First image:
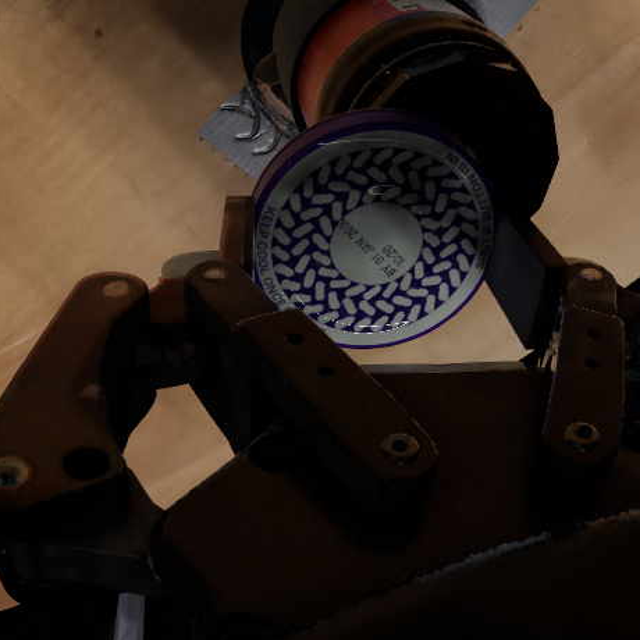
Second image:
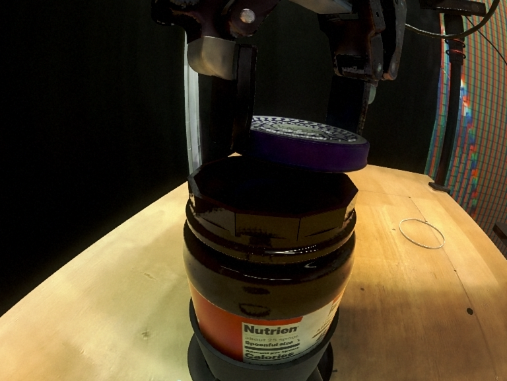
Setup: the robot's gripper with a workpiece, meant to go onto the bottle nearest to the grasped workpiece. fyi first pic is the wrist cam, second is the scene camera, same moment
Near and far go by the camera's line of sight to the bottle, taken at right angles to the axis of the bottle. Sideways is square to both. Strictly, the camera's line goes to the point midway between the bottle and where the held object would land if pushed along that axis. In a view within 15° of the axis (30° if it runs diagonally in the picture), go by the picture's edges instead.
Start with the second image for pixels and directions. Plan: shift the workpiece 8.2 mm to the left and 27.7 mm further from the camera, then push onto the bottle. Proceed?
No. That move goes the wrong way. Tilt the workpiece's back end 4° to the left, pivoting on its leading end. Shift the workpiece 8.2 mm to the left and 27.7 mm nearer to the camera. Then push it straight on.
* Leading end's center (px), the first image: (371, 229)
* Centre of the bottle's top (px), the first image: (460, 168)
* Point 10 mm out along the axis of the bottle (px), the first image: (473, 185)
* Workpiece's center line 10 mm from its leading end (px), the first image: (377, 247)
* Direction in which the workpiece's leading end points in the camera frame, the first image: [0.02, -0.43, 0.90]
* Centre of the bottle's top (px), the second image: (273, 175)
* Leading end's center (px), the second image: (295, 146)
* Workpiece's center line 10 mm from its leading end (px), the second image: (299, 125)
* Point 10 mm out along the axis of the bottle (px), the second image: (274, 147)
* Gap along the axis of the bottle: 5.1 mm
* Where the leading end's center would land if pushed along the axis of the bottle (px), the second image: (294, 157)
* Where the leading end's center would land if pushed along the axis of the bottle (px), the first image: (367, 220)
